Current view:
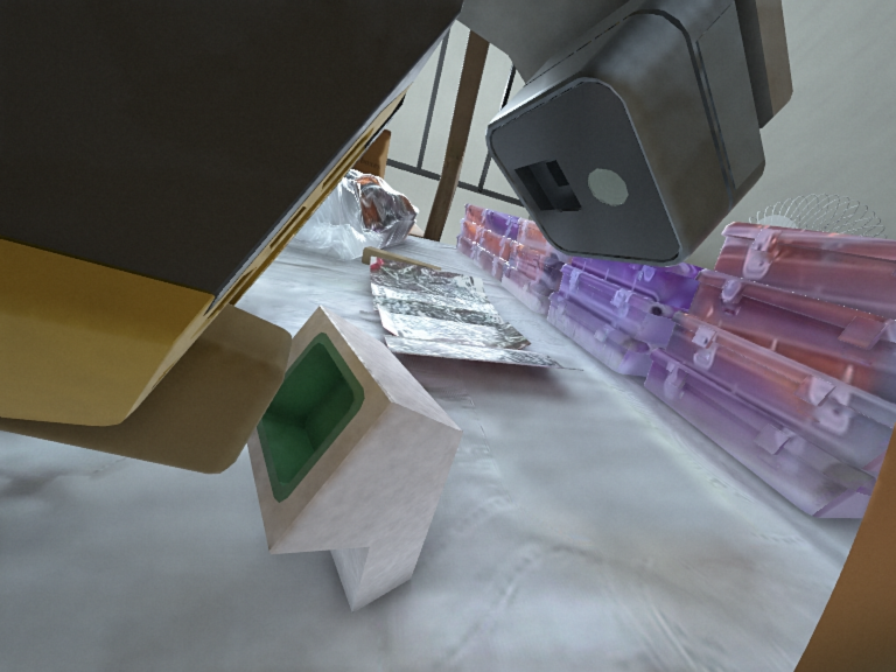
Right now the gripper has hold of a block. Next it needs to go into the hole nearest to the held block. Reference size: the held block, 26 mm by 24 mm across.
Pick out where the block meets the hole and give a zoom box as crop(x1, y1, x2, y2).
crop(100, 260, 420, 580)
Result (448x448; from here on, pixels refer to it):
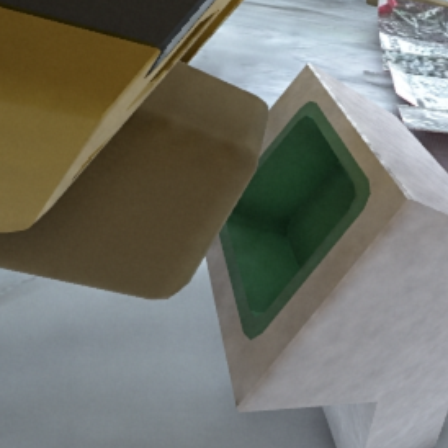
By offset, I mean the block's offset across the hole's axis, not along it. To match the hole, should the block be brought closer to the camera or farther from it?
Farther
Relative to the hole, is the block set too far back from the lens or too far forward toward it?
Too far forward toward the lens, 4 mm.
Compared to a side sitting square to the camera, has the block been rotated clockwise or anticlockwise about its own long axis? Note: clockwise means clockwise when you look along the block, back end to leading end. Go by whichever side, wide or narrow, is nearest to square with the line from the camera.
Clockwise
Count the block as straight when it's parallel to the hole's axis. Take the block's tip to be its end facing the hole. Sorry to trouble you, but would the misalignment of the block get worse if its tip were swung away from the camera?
No
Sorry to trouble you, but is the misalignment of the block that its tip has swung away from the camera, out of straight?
No
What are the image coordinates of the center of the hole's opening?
(283, 204)
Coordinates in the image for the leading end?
(233, 190)
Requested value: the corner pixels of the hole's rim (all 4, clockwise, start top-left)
(307, 109), (361, 194), (254, 325), (223, 212)
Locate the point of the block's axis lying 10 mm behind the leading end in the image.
(161, 166)
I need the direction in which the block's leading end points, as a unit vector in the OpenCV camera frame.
[0.76, 0.44, 0.47]
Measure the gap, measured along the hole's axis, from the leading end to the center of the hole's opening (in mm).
11 mm
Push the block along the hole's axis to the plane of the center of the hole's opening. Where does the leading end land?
(294, 209)
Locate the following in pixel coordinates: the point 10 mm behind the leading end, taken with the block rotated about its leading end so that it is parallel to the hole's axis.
(164, 169)
